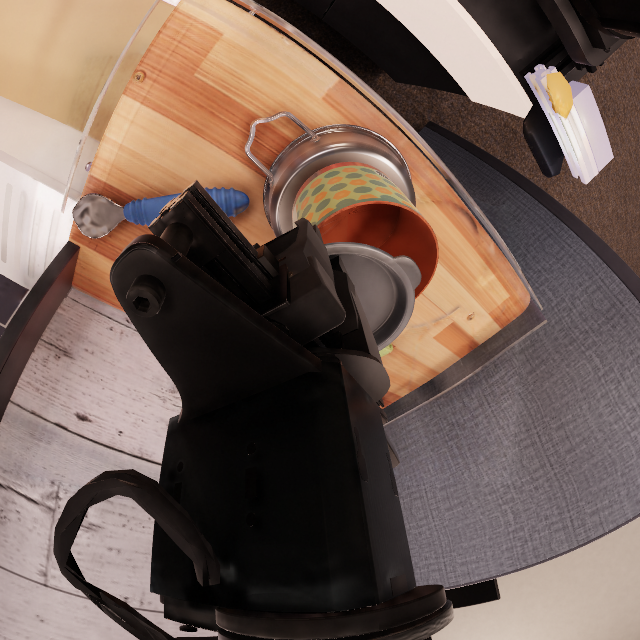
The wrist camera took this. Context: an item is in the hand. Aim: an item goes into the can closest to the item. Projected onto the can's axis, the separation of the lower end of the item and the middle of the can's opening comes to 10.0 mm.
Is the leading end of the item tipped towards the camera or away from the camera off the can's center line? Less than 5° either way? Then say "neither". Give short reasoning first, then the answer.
Leading end at (335, 304)
10 mm back along its center line: (339, 320)
If it were straight, that would be at (338, 320)
The difference has a component of 0.3 px towards the camera
At about 1.77 px/mm, that's 0.3 / 1.77 = 0.2 mm
Its rear end leans asin(0.2 / 10) = 1° that way, so its leading end points away from the camera
Final answer: neither
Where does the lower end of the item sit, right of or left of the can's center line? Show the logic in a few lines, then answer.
Leading end at (335, 304), can at (371, 268)
Gap along the axis ≈ 10.0 mm
Pushed straight in, it lands at (332, 289)
Its miss has a component of 42.7 px left
Scale that way ≈ 2.28 px/mm
Offset = 42.7 / 2.28 = 18.7 mm
Final answer: Left
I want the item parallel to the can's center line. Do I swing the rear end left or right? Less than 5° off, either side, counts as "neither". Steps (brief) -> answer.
Leading end at (335, 304)
10 mm back along its center line: (339, 320)
If it were straight, that would be at (338, 320)
The difference has a component of 0.3 px right
At about 2.5 px/mm, that's 0.3 / 2.5 = 0.1 mm
Its rear end leans asin(0.1 / 10) = 1° that way, so its leading end points left
Final answer: neither
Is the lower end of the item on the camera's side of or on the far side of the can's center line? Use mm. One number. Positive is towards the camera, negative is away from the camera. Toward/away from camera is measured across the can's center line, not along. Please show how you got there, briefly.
Leading end at (335, 304), can at (371, 268)
Gap along the axis ≈ 10.0 mm
Pushed straight in, it lands at (332, 289)
Its miss has a component of 10.2 px away from the camera
Scale that way ≈ 1.78 px/mm
Offset = 10.2 / 1.78 = 5.7 mm
Final answer: -5.7
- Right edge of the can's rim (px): (437, 250)
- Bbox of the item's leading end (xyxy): [271, 248, 397, 347]
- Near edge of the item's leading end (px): (317, 252)
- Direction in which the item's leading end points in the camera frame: [-0.10, -0.68, 0.72]
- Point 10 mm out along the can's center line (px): (376, 282)
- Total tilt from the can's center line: 1°
